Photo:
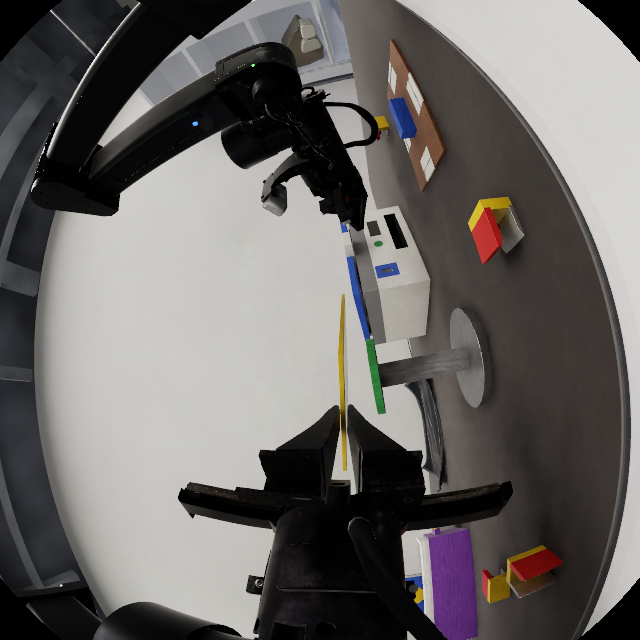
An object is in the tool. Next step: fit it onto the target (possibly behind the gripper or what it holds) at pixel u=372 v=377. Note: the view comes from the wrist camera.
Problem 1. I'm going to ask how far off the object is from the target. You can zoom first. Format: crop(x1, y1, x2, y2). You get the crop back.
crop(200, 300, 500, 600)
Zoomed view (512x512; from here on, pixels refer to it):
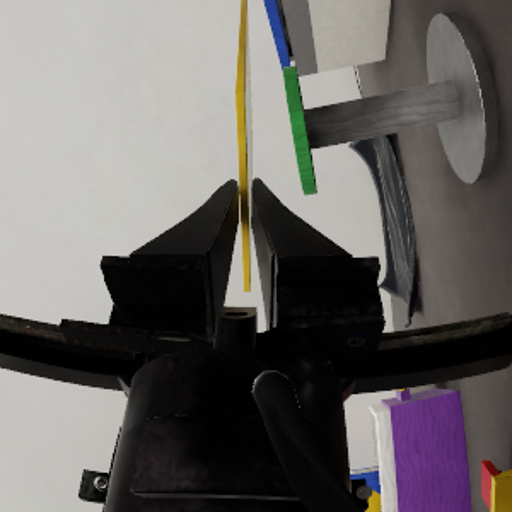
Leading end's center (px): x=249, y=122
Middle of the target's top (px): x=294, y=131
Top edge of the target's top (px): x=283, y=67
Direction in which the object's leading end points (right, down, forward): [0.99, -0.04, -0.11]
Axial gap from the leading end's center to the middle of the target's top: 2.15 cm
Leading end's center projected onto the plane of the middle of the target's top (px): x=290, y=114
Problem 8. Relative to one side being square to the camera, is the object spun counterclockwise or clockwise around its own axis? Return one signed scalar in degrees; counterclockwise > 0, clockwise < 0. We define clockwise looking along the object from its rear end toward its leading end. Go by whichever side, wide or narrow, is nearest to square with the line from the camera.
-30
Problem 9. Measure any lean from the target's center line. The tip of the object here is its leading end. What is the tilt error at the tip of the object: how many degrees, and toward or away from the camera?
6° away from the camera
